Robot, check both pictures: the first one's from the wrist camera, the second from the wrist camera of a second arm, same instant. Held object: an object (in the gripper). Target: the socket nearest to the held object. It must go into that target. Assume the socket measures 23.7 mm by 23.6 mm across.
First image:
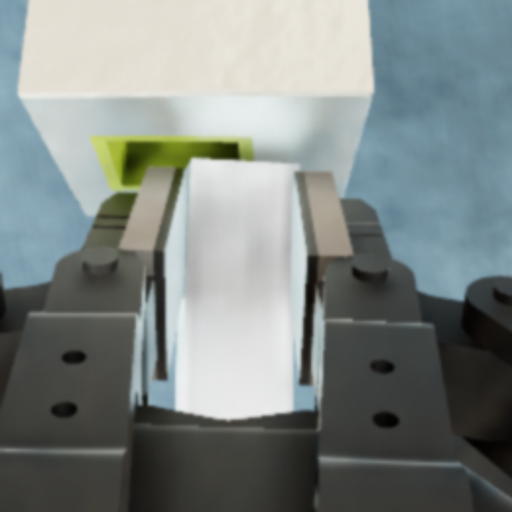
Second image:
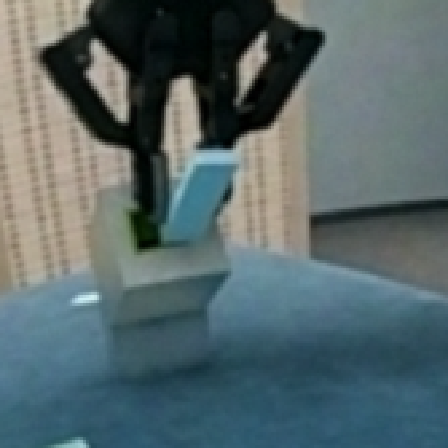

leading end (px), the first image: (237, 172)
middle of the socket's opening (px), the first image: (176, 165)
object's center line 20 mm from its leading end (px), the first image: (237, 276)
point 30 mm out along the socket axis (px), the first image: (172, 324)
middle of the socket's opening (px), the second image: (156, 227)
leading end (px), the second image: (179, 227)
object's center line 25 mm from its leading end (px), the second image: (190, 204)
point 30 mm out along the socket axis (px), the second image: (168, 200)
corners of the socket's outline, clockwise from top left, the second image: (128, 212), (173, 205), (183, 243), (138, 250)
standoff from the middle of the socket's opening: 0.7 mm
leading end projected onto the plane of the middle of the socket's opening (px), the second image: (178, 227)
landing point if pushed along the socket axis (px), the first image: (238, 169)
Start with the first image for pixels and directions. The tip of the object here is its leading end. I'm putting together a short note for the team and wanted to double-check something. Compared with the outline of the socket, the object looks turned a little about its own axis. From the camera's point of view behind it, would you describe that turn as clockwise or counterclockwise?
Clockwise
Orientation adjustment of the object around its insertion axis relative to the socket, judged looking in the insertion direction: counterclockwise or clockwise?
counterclockwise
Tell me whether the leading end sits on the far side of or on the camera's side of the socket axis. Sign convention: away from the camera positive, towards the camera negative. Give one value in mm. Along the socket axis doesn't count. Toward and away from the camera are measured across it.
1.5
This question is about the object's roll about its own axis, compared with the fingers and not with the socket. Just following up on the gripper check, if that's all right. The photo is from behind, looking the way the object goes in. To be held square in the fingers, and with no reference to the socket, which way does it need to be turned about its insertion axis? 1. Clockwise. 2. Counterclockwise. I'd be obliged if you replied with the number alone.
2
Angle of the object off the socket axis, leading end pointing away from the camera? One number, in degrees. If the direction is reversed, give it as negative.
1
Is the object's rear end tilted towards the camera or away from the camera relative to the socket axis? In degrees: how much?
towards, 1°
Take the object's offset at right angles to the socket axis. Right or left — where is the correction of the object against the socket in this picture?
Left
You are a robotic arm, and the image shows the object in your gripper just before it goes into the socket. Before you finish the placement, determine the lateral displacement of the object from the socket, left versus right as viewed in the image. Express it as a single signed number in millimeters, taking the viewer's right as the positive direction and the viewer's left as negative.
+11.5 mm
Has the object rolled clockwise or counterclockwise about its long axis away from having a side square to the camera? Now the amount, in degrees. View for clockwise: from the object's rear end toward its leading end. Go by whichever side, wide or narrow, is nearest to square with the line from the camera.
clockwise, 8°
